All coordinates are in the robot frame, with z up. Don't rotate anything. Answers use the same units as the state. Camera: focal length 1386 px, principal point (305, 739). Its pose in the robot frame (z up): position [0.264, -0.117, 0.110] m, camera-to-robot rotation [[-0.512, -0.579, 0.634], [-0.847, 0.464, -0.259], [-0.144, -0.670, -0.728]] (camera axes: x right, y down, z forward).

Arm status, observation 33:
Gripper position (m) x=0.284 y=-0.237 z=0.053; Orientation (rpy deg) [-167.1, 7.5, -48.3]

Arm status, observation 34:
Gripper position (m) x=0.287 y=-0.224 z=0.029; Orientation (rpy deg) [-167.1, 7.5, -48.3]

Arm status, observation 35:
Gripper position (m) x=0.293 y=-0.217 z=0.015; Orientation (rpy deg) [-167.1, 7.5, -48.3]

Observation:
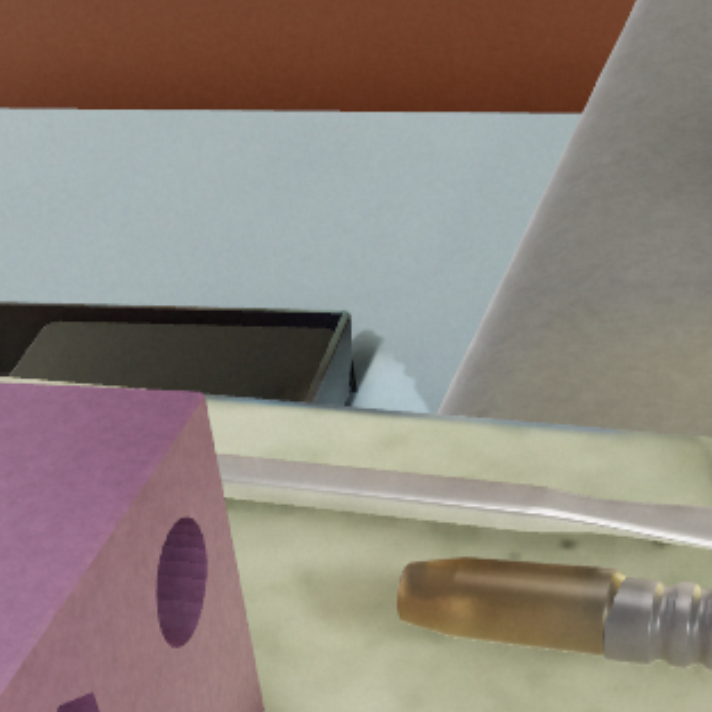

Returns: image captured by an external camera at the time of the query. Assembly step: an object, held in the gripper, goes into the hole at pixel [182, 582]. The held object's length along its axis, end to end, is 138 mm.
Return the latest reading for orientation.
[-167.1, 7.5, -48.3]
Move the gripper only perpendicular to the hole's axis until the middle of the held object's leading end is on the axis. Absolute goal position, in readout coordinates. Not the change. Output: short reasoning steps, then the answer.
Now at x=0.293 y=-0.217 z=0.015
Move by x=-0.006 y=0.006 z=0.006
x: 0.293 - 0.006 = 0.287
y: -0.217 + 0.006 = -0.211
z: 0.015 + 0.006 = 0.021
So: x=0.287 y=-0.211 z=0.021
